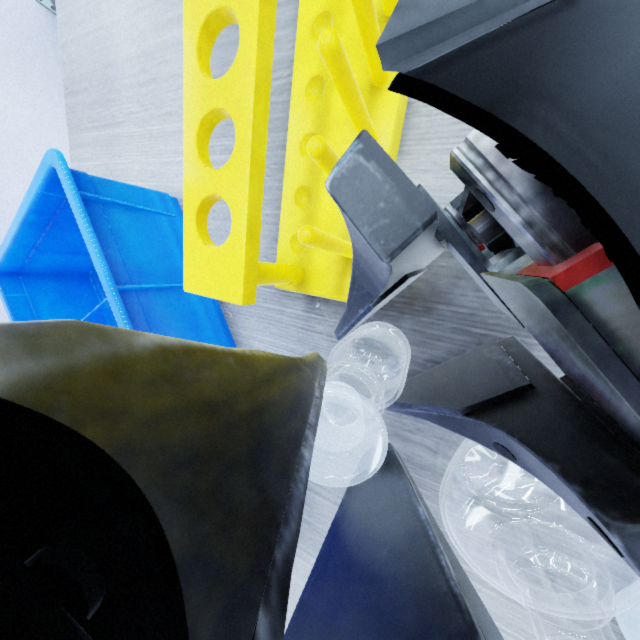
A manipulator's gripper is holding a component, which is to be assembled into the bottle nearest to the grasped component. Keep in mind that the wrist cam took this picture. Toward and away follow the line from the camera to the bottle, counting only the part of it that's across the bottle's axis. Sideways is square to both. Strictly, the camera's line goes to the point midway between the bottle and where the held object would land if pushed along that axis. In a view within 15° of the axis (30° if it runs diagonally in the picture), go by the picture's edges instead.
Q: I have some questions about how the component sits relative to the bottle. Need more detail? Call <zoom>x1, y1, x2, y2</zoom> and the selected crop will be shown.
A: <zoom>280, 330, 410, 460</zoom>
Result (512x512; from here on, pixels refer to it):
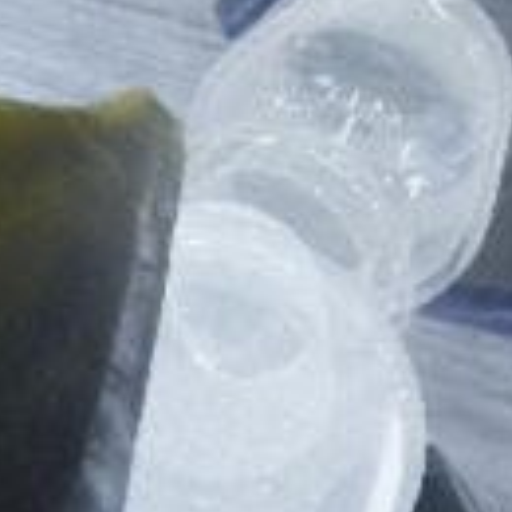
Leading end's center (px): (224, 292)
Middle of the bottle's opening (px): (261, 272)
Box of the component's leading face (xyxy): [127, 200, 324, 381]
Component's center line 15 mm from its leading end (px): (204, 379)
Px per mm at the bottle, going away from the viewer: 7.5
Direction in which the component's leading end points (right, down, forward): [0.19, -0.20, 0.96]
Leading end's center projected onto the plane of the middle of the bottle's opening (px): (243, 265)
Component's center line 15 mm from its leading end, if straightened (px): (169, 369)

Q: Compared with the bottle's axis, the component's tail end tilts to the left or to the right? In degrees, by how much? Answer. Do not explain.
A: 12° right

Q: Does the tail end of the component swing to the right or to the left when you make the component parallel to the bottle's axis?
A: Left

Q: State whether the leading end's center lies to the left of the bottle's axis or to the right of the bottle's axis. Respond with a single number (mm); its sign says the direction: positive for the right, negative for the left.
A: -2

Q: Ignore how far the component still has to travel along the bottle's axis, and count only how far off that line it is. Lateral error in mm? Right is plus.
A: -2 mm
